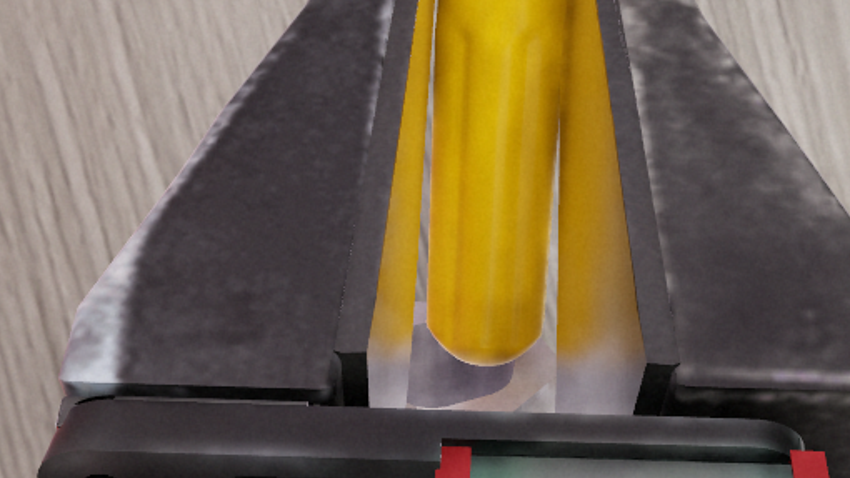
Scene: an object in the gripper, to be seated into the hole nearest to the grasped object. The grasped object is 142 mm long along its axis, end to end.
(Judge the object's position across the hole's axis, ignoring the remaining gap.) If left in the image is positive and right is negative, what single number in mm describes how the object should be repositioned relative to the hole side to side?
+6 mm
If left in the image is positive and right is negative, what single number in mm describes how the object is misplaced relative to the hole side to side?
-6 mm
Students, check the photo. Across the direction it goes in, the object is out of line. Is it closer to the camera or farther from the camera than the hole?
Closer
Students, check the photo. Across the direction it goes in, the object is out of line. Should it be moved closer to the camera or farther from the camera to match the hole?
Farther
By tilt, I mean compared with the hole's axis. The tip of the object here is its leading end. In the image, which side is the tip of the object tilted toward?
Left
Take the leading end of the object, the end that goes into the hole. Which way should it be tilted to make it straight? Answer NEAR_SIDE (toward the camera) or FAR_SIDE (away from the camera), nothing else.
FAR_SIDE
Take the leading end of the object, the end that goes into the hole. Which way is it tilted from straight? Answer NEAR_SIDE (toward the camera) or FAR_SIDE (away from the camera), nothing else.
NEAR_SIDE
